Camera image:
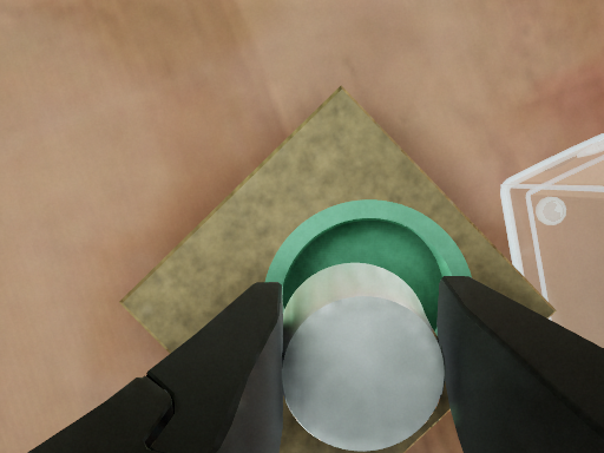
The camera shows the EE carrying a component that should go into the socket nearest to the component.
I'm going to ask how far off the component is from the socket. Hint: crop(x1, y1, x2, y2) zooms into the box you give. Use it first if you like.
crop(180, 103, 530, 453)
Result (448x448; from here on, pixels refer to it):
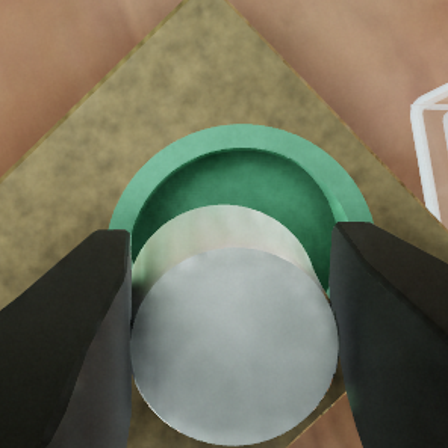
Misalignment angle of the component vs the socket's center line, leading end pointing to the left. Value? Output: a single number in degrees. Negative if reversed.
0
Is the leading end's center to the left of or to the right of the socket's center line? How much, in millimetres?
2.7 mm left
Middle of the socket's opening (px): (241, 260)
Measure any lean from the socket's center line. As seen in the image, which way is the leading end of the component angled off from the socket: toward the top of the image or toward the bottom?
top
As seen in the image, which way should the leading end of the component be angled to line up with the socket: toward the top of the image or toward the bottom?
bottom
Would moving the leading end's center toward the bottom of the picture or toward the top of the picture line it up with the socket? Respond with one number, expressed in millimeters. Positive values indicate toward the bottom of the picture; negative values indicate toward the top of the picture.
-3.7
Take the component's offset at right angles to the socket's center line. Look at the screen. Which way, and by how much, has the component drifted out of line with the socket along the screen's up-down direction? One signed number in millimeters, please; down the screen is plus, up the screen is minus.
+3.7 mm
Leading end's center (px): (221, 295)
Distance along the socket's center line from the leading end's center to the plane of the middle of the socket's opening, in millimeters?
Hard to tell when looking along the axis: probably 0 to 9 mm. A look from the side would help.
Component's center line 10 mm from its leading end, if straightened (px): (227, 315)
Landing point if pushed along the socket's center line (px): (219, 289)
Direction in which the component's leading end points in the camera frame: [0.00, -0.15, 0.99]
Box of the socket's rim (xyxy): [128, 147, 354, 371]
